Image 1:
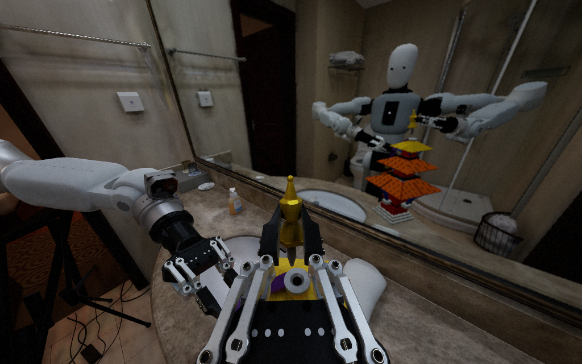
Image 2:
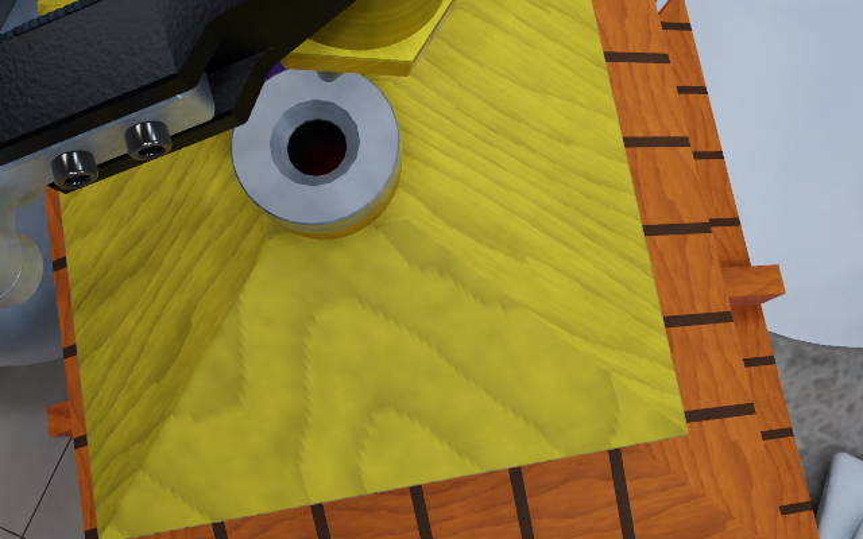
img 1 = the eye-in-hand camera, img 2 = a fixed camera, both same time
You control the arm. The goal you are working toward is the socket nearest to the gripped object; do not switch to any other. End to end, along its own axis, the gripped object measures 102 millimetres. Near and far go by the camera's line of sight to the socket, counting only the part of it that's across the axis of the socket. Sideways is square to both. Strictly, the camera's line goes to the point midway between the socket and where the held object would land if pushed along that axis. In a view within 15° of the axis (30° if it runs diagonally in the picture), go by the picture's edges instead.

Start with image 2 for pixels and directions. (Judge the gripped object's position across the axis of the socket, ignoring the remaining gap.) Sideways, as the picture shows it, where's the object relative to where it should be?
Too far right
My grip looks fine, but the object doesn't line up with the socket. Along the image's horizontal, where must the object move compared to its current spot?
To the left of it.
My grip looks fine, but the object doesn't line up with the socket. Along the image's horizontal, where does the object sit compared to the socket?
To the right of it.
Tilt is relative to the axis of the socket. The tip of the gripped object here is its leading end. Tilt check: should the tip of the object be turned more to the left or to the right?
right
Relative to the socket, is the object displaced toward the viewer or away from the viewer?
Away from the viewer
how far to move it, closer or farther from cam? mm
closer, 4.7 mm
